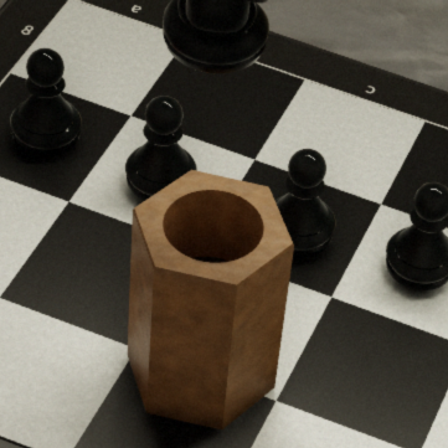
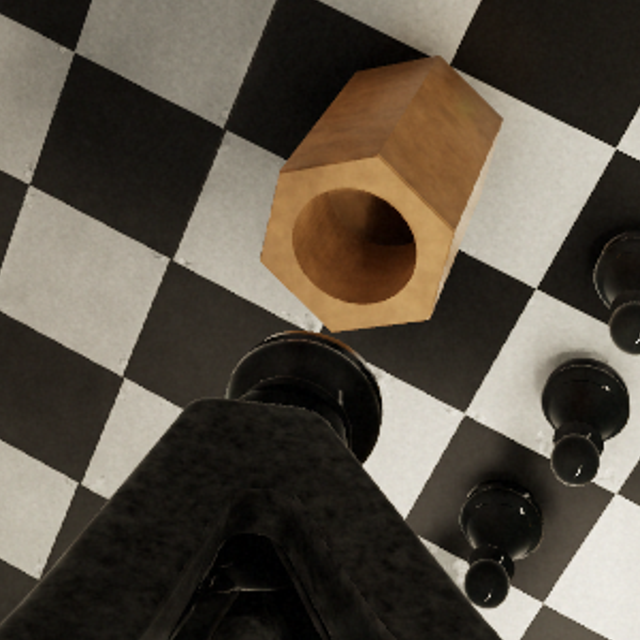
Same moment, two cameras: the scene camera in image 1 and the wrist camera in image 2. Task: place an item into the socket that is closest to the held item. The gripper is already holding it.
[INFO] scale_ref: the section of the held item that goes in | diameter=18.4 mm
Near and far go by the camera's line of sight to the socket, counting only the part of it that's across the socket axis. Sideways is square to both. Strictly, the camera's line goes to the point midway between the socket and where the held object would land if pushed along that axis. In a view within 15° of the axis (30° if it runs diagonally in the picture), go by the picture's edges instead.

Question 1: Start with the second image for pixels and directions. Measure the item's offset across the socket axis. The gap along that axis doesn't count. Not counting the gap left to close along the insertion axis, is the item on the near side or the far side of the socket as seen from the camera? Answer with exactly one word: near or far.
near

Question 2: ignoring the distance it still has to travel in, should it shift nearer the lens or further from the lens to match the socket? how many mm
further from the lens, 5 mm

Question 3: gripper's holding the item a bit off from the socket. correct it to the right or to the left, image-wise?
to the left
